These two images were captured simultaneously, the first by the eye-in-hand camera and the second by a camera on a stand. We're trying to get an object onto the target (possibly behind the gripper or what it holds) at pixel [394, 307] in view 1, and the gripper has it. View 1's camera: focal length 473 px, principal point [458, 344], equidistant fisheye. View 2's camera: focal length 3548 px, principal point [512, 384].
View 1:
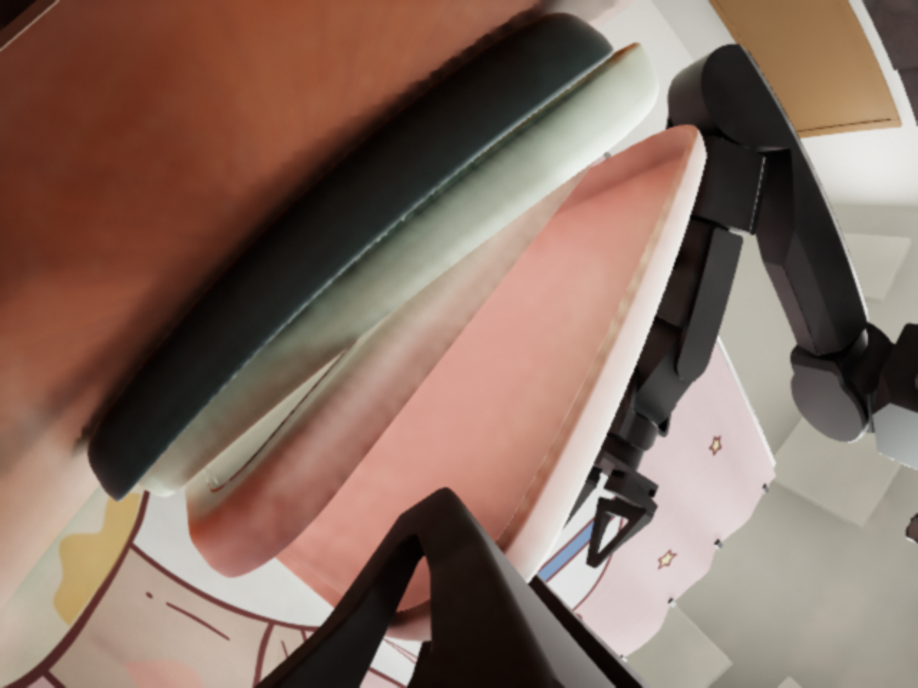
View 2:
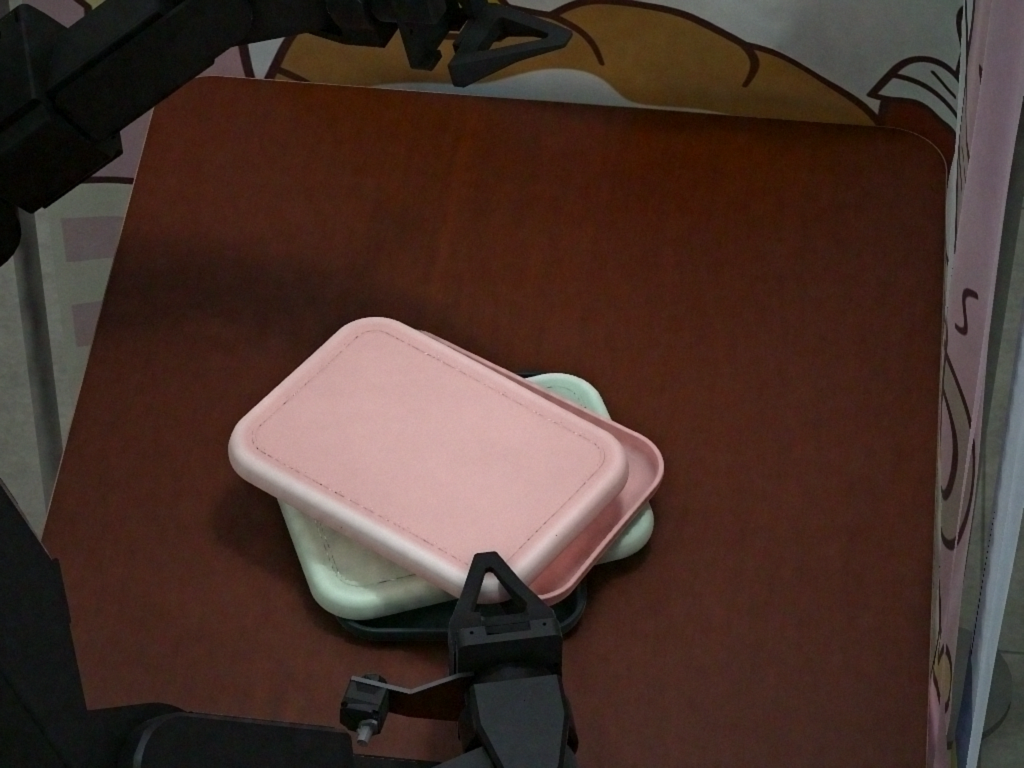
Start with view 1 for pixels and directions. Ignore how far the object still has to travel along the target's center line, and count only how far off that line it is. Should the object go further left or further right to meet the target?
left
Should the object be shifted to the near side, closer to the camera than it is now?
No
